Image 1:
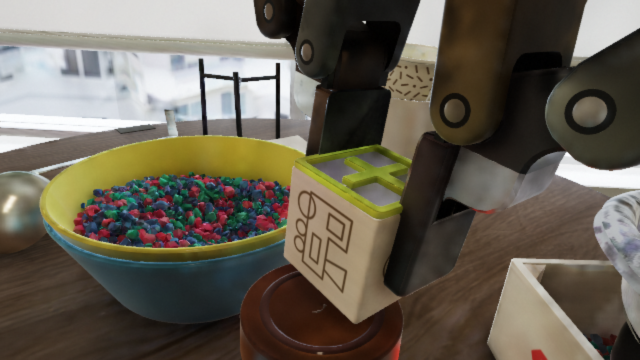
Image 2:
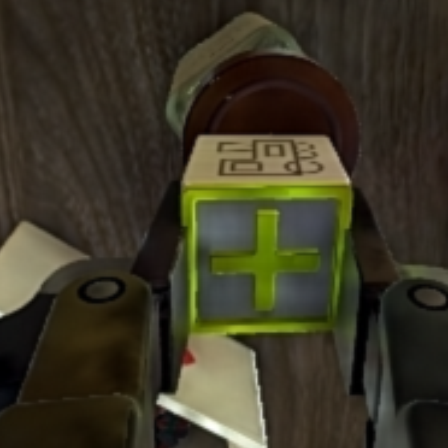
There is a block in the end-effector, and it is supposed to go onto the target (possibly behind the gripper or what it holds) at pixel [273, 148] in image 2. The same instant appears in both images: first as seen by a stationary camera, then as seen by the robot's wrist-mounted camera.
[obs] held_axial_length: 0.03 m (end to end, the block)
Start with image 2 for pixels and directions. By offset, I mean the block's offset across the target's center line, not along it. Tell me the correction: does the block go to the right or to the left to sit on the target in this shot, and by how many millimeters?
To the right, 6 millimeters
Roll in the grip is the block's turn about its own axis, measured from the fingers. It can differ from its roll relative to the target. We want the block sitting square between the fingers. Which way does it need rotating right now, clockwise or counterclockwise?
It needs rotating clockwise, by 2°.
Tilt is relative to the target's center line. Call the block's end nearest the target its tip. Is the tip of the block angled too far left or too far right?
Too far right
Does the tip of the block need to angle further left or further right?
Further left
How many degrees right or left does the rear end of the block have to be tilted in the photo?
5° right.
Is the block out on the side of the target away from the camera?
Yes
